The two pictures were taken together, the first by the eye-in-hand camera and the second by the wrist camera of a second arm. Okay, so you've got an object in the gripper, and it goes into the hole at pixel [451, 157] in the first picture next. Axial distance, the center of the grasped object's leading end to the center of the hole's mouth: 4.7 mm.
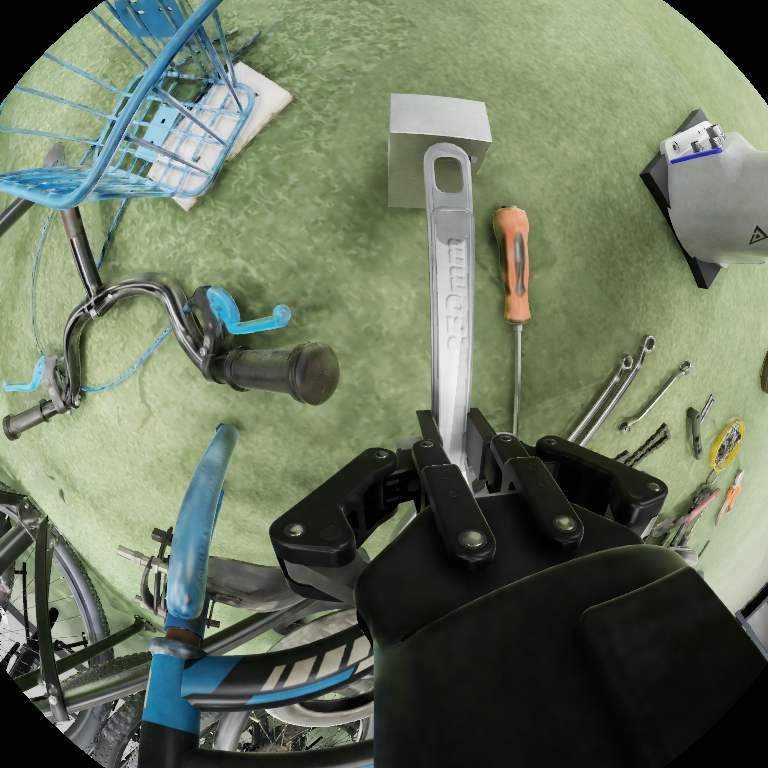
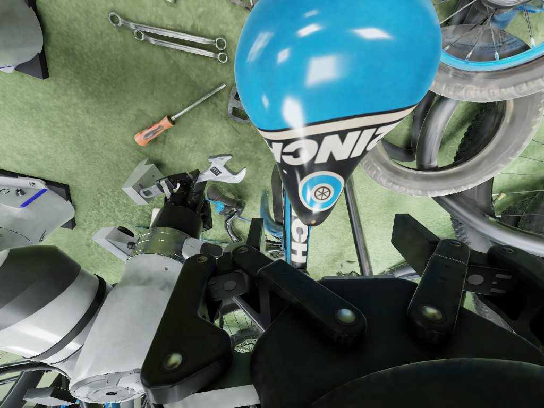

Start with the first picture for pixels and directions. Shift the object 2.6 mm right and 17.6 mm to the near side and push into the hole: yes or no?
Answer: No. That move goes the wrong way. Swing the object's rear end 11.3 degrees to the near side, pivoting on its leading end. Move the object 2.6 mm right and 17.6 mm to the far side. Then push it straight in.
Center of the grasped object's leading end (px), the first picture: [445, 143]
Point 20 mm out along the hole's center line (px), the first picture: [453, 183]
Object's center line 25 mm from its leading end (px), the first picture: [447, 184]
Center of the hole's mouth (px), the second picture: [142, 187]
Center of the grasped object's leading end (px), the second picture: [141, 194]
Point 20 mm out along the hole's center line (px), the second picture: [148, 187]
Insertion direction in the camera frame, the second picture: [-0.90, 0.04, 0.43]
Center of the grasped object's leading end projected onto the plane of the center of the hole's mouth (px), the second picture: [140, 194]
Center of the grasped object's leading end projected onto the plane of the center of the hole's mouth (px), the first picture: [444, 137]
